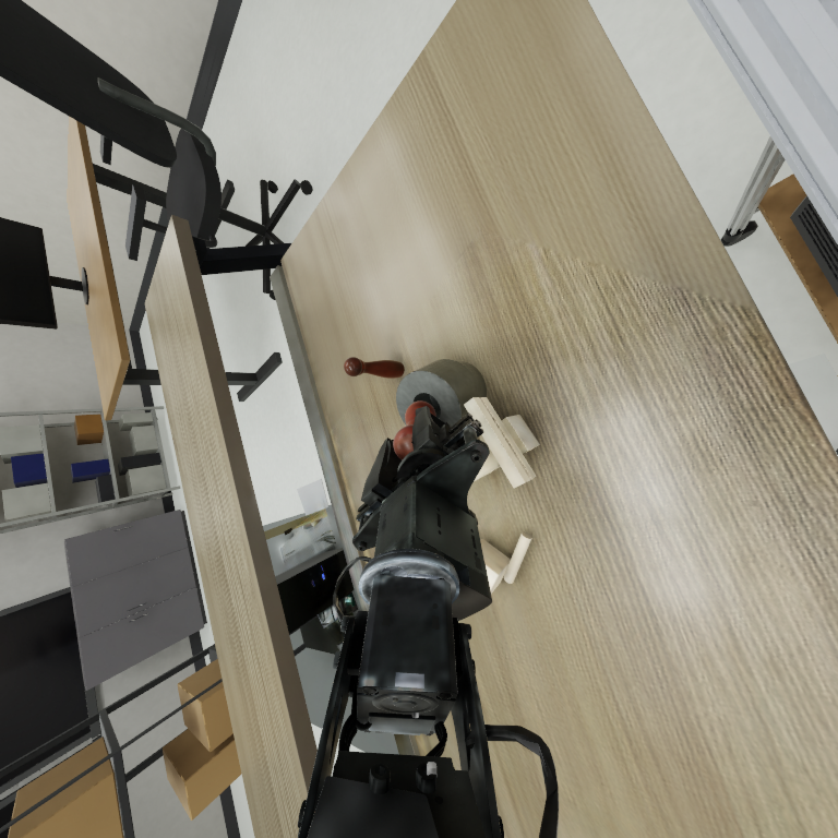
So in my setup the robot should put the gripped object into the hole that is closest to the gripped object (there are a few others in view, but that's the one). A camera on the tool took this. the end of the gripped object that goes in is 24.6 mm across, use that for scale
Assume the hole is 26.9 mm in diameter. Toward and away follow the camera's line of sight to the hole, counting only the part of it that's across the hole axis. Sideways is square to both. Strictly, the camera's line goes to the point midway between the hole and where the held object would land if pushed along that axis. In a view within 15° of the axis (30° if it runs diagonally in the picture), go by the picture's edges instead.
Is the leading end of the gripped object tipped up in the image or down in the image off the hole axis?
Up
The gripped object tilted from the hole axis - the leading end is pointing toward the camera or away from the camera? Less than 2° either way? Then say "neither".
Away
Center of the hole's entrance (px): (426, 408)
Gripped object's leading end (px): (421, 413)
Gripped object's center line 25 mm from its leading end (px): (417, 428)
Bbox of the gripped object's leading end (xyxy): [407, 400, 435, 425]
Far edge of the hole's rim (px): (416, 415)
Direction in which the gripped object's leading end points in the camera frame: [0.12, -0.46, 0.88]
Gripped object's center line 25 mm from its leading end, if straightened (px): (403, 425)
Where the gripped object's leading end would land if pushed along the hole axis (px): (426, 409)
